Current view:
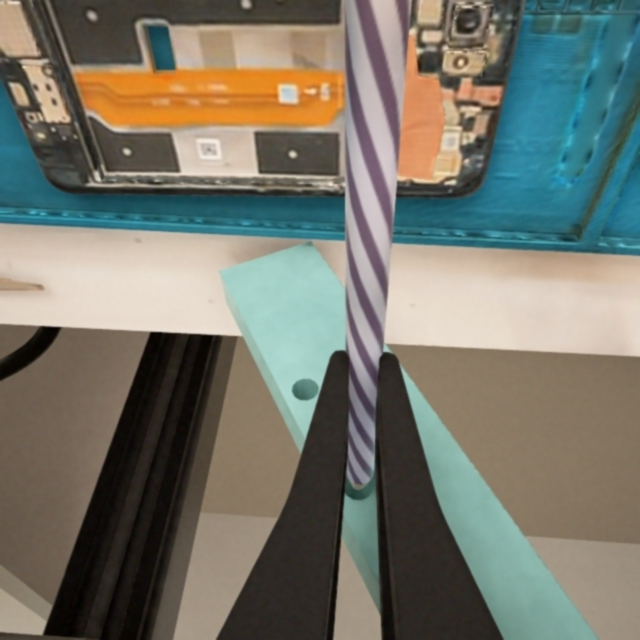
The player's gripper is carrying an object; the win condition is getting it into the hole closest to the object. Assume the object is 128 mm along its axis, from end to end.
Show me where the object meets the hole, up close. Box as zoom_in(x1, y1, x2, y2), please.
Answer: zoom_in(310, 440, 410, 540)
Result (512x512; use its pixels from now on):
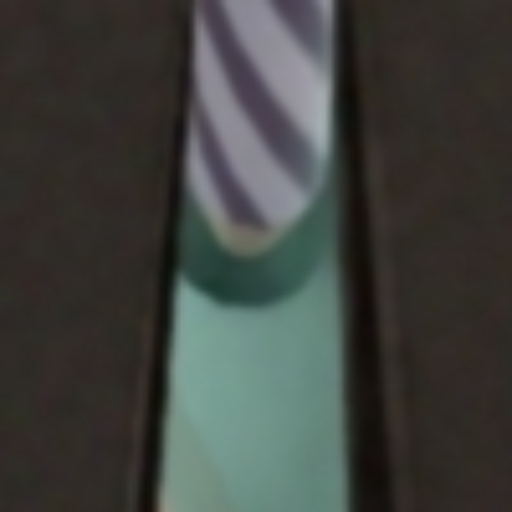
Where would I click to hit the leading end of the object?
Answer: (246, 232)
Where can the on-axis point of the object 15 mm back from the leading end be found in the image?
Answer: (251, 104)
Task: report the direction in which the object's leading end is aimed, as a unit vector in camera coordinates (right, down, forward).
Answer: [0.04, 0.66, 0.75]
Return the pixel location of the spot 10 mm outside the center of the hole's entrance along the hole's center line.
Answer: (249, 149)
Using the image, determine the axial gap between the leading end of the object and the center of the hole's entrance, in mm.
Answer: 4.0
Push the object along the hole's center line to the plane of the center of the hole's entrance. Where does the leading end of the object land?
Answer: (245, 263)
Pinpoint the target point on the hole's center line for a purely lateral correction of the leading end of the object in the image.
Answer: (247, 200)
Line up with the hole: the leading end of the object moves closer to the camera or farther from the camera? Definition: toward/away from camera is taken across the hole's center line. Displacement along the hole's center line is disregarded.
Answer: Farther
